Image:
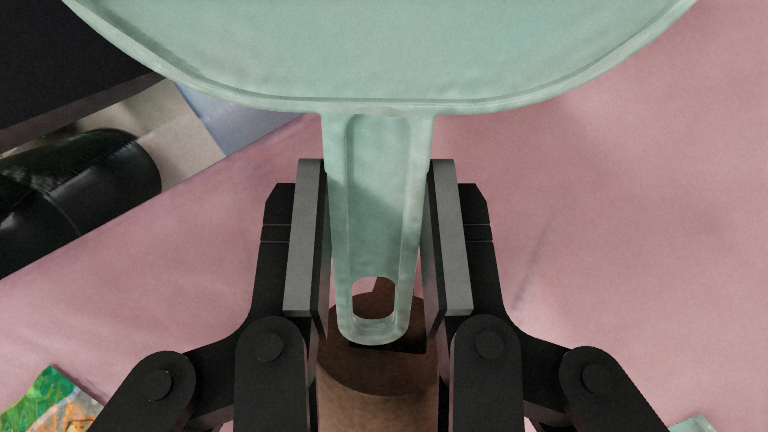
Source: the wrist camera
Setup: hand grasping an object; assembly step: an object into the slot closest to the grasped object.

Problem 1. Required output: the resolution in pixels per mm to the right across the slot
3.1

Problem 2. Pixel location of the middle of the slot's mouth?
[386, 336]

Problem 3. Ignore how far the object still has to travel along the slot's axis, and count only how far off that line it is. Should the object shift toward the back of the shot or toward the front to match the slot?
Toward the back

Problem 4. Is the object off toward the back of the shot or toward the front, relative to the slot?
Toward the front

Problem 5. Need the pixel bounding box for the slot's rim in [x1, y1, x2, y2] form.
[342, 319, 427, 354]

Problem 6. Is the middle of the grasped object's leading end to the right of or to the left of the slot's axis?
left

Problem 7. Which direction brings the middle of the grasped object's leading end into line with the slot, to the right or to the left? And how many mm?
4.3 mm right

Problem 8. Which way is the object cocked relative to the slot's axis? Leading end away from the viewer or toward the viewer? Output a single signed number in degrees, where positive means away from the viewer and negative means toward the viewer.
+10.1

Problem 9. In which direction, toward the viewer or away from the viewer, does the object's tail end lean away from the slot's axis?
toward

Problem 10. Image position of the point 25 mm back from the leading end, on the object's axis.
[373, 282]

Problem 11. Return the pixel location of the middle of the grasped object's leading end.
[372, 336]

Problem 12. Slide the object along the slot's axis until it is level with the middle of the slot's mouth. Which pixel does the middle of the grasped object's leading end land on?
[372, 340]

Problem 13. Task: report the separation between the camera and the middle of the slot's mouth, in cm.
15.5 cm

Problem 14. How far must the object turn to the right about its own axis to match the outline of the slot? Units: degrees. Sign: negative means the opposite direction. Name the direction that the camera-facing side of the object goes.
-8.5

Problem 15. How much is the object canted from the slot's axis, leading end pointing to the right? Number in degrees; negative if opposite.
-0.2

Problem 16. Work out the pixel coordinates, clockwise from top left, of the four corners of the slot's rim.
[349, 319], [427, 327], [426, 354], [342, 346]

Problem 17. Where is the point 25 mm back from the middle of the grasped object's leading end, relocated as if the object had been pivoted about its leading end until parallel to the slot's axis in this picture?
[374, 272]

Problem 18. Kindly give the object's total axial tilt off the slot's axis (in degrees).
10.1
